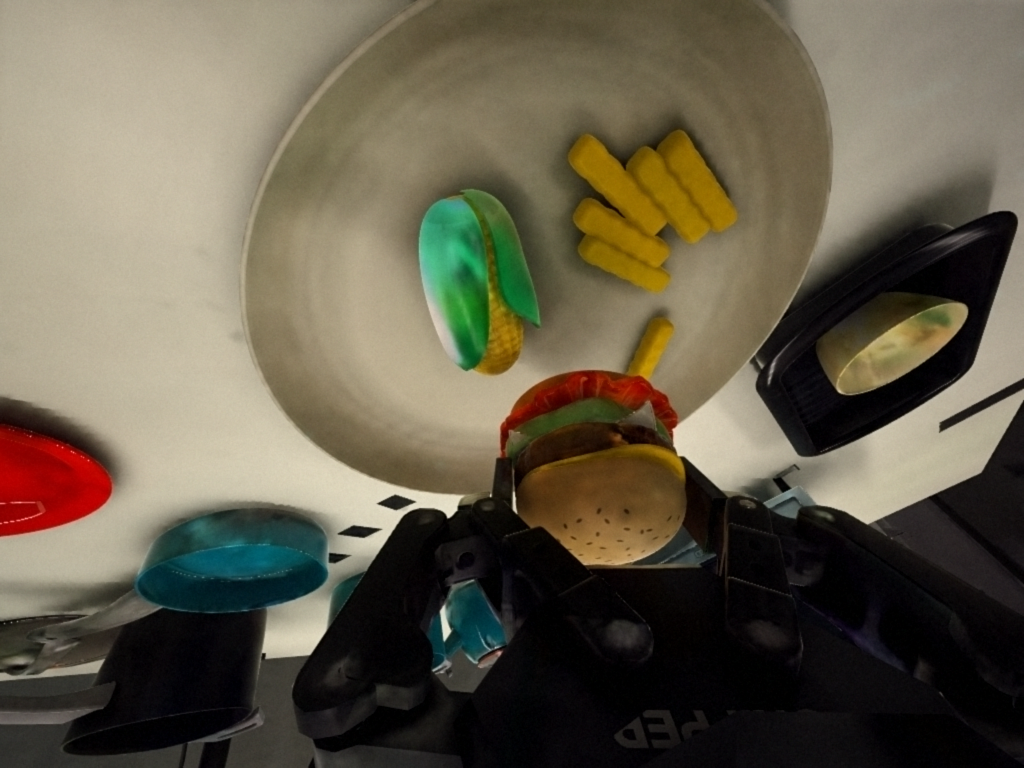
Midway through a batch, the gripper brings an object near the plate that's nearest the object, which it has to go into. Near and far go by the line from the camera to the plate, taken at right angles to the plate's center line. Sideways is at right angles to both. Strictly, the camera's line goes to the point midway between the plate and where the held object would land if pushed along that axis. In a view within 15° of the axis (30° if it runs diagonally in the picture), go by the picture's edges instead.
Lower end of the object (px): (580, 416)
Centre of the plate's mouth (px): (561, 352)
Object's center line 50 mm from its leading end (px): (597, 520)
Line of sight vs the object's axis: 54 degrees
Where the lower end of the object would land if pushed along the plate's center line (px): (565, 386)
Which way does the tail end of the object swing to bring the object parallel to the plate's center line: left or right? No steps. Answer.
Right
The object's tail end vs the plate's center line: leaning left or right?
Left
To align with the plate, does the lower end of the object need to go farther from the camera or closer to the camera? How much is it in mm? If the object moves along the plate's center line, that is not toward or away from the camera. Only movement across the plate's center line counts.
Closer, 23.5 mm
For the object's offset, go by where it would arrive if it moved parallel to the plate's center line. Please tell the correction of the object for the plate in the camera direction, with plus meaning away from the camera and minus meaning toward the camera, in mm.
-23.5 mm
